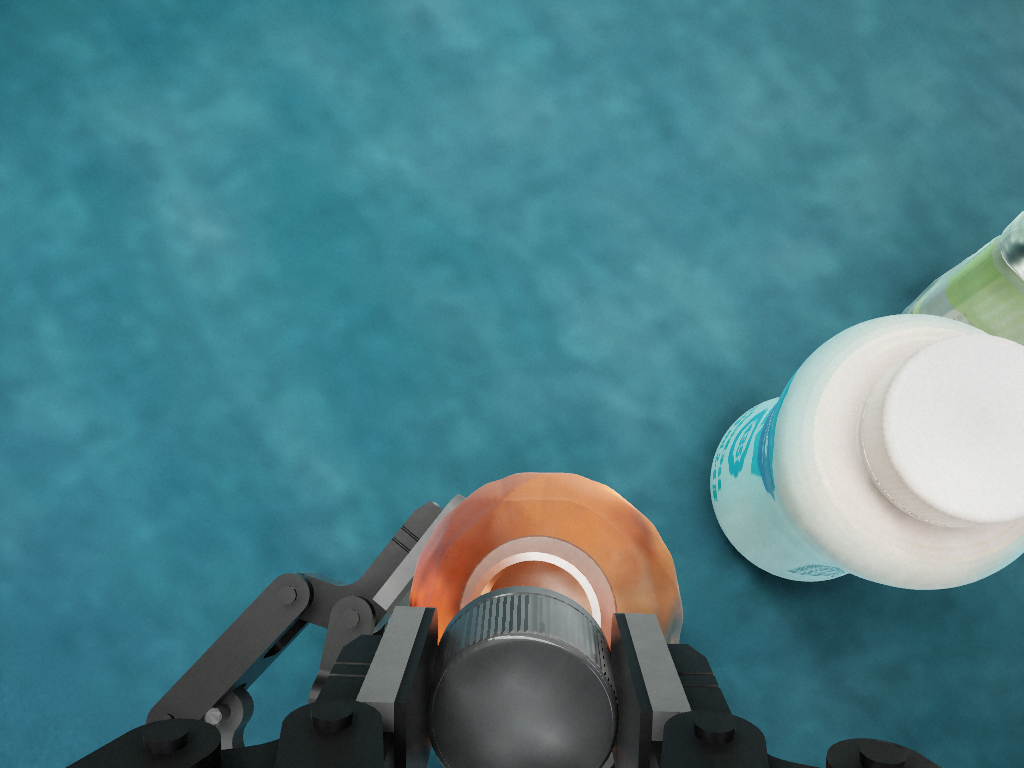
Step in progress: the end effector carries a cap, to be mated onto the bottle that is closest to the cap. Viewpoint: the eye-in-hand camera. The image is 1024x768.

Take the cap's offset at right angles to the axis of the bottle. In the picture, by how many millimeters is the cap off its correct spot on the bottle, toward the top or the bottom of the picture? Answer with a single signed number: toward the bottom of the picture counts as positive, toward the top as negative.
+6.9 mm
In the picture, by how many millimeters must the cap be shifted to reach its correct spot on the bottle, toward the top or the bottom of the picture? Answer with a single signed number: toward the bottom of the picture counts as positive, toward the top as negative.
-6.9 mm
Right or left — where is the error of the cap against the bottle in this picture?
Left
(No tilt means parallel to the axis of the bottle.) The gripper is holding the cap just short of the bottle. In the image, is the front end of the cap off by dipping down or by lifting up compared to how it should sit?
up
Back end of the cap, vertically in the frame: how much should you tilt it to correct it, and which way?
22°, up
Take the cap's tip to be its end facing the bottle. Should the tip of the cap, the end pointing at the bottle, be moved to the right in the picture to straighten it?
Yes
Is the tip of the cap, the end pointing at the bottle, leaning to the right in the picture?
No
